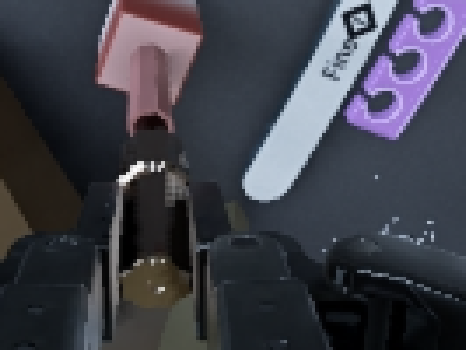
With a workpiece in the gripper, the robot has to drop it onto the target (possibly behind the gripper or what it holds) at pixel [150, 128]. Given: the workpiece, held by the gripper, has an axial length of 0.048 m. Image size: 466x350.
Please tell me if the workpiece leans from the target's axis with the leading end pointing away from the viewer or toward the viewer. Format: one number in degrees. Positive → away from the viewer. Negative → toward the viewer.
-1.0
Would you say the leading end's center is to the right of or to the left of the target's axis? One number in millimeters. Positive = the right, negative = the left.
0.5
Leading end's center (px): (153, 153)
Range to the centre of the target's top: 19.0 cm
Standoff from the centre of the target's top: 16.8 mm
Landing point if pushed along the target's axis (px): (152, 120)
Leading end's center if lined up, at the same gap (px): (151, 161)
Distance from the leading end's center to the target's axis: 2.9 mm
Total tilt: 1.0°
